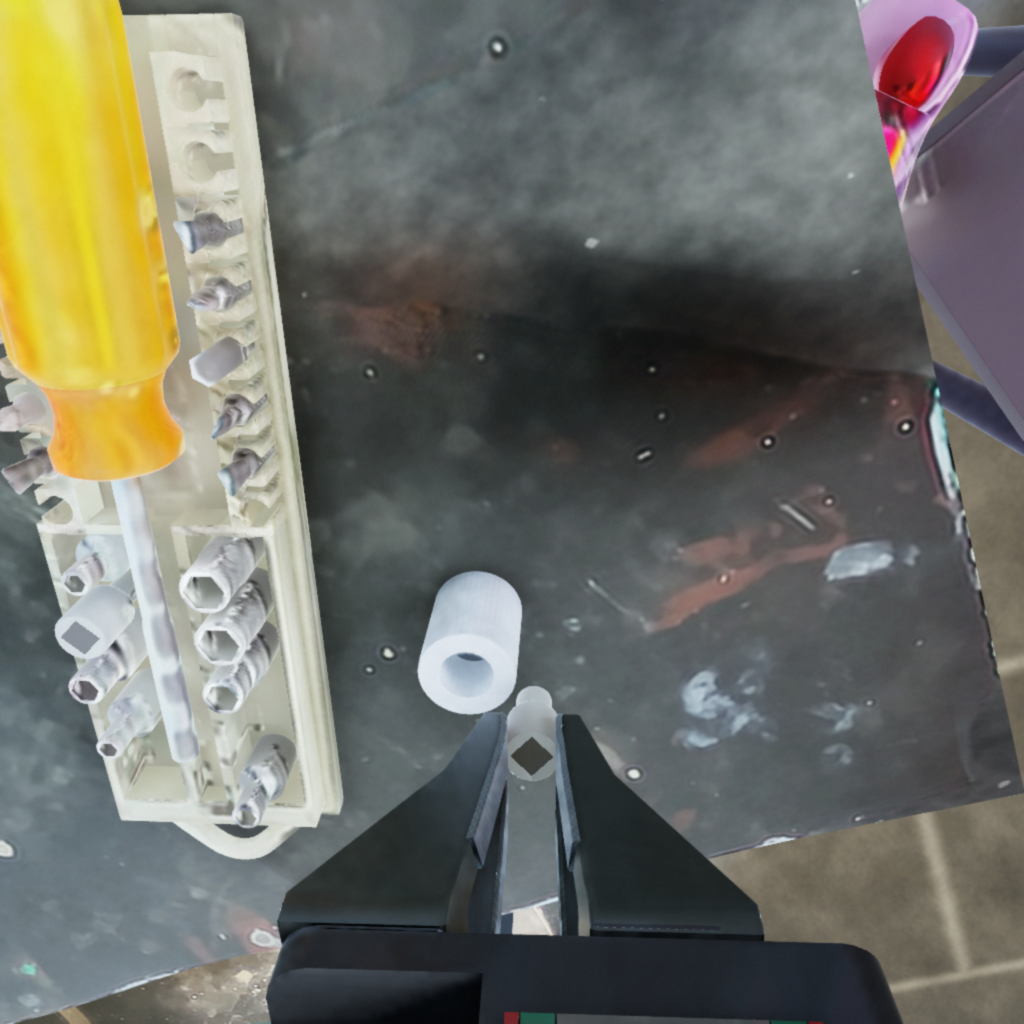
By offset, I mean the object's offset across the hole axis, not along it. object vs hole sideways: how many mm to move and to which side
16.7 mm, left

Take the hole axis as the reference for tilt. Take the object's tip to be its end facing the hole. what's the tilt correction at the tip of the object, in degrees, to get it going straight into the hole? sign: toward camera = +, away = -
+12°

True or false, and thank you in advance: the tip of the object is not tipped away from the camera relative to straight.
False

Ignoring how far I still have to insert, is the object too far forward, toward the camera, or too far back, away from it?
It's too far back.
